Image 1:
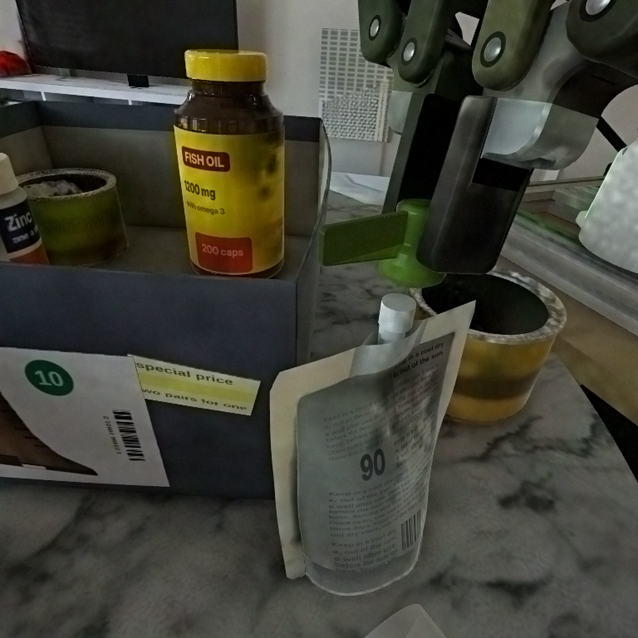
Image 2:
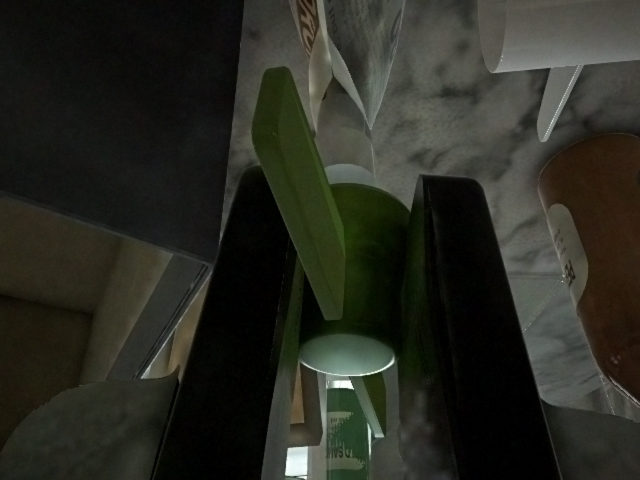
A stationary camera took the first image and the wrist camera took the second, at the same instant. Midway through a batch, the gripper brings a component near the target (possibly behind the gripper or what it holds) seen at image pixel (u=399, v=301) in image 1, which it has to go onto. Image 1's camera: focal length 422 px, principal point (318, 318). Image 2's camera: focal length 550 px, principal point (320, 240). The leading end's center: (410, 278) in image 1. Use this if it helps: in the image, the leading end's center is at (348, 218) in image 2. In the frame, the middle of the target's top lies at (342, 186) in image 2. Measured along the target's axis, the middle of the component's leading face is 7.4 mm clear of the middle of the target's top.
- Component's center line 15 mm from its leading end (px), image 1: (419, 224)
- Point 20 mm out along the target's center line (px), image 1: (411, 235)
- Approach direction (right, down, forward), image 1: [-0.05, 0.83, 0.56]
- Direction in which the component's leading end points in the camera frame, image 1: [-0.05, 0.87, 0.49]
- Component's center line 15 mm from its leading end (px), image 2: (344, 314)
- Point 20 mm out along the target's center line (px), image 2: (347, 307)
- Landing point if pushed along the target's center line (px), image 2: (346, 177)
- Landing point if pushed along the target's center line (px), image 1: (406, 301)
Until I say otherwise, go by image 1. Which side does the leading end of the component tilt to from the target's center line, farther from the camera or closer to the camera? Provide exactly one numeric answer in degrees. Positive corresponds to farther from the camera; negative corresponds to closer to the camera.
-5
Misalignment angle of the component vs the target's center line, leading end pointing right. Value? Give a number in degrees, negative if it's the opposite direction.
1
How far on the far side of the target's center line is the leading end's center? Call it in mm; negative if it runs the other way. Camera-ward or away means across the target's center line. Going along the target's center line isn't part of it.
1
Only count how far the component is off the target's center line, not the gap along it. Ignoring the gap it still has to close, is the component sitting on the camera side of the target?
No
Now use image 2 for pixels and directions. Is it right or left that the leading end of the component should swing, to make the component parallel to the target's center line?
Left
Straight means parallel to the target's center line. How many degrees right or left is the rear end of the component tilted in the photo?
4° left.
